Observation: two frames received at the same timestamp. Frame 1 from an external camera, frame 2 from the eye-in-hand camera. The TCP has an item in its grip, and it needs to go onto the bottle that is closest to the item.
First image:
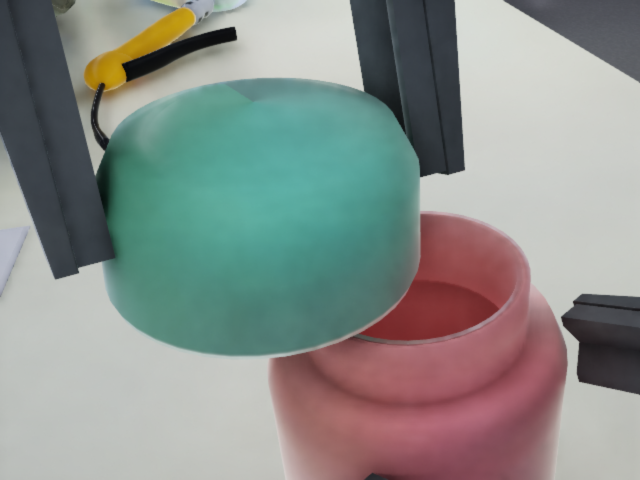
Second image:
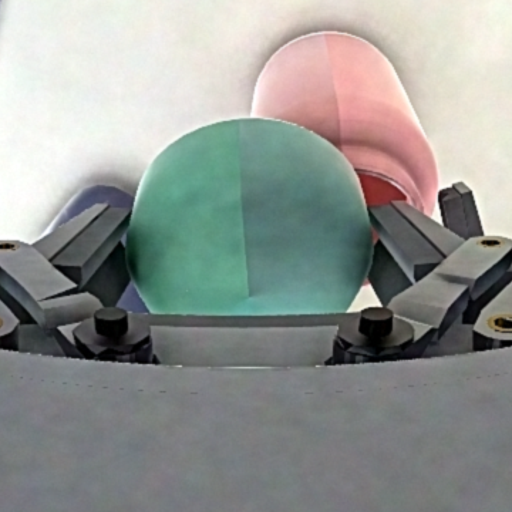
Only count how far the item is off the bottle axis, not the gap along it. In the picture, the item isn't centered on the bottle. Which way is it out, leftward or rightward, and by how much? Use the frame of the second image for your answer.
Leftward, 32.0 mm
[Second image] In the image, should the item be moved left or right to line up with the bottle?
Right
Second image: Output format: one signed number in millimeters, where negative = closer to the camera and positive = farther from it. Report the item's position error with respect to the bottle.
-14.1
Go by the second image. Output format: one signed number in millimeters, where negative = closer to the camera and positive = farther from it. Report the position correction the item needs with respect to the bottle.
14.1
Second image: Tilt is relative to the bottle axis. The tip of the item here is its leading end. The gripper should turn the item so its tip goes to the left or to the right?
So the tip goes to the right.
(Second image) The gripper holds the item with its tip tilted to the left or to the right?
The tip is tilted to the left.
